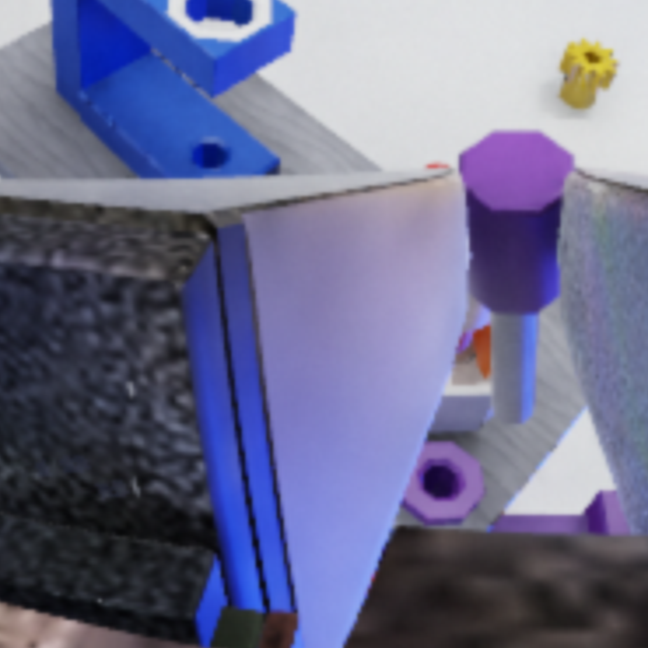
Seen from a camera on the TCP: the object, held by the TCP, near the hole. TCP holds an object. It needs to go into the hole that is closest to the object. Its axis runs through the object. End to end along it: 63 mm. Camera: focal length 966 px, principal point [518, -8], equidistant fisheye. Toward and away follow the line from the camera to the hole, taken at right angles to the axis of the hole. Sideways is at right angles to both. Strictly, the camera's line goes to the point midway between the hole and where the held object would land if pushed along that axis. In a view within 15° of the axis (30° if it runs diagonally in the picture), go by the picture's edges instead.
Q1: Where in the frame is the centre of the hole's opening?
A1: [441, 479]
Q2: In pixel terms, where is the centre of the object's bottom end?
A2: [512, 415]
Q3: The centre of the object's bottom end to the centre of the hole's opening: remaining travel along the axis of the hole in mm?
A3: 44.5 mm
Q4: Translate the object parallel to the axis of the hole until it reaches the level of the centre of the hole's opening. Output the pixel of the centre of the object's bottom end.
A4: [457, 510]
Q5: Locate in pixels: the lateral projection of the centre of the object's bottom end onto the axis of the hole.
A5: [492, 379]
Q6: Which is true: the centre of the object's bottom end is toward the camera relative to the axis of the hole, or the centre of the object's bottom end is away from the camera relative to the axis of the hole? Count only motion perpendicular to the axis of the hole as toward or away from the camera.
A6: Toward
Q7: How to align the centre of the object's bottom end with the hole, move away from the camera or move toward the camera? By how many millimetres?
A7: 4.8 mm away
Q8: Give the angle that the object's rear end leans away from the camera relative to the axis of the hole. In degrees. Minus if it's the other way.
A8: -6
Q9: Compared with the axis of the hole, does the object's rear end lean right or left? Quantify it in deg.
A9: 13° left
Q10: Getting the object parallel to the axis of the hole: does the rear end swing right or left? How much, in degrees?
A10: 13° right
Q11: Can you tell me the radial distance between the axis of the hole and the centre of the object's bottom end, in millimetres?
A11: 7.7
